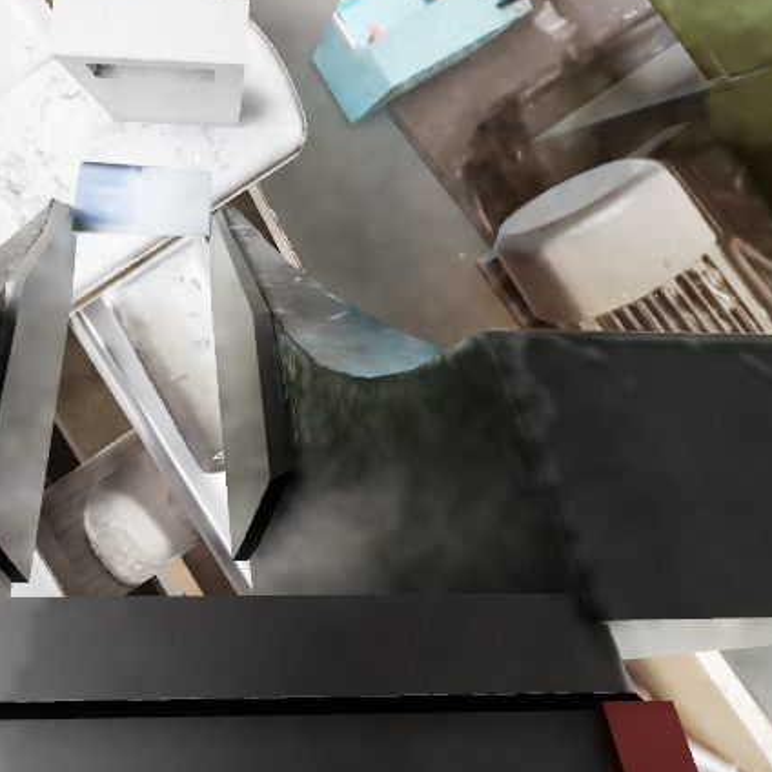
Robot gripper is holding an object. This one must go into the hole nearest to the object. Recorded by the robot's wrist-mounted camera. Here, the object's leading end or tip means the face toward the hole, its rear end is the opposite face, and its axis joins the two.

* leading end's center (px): (145, 167)
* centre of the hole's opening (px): (152, 74)
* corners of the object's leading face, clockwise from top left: (76, 159), (213, 170), (206, 173), (82, 164)
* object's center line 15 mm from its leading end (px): (139, 235)
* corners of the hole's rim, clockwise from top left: (84, 63), (215, 69), (215, 84), (96, 77)
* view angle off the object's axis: 86°
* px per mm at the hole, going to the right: 4.2
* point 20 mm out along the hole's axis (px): (146, 156)
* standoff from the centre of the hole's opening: 24 mm
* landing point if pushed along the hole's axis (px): (153, 62)
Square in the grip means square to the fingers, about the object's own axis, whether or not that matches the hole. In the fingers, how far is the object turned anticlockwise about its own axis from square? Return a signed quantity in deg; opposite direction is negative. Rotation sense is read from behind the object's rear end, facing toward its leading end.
-1
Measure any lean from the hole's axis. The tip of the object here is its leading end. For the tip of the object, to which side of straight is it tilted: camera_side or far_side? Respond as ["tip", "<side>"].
["tip", "camera_side"]
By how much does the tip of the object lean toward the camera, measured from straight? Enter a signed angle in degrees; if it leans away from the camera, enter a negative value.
2°
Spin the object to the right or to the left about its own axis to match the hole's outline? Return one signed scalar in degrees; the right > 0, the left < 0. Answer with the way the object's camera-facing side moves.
-7
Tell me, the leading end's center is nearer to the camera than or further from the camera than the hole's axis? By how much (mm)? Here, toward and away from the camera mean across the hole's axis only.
nearer, 11 mm
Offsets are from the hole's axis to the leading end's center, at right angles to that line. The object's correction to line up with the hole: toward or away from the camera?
Away
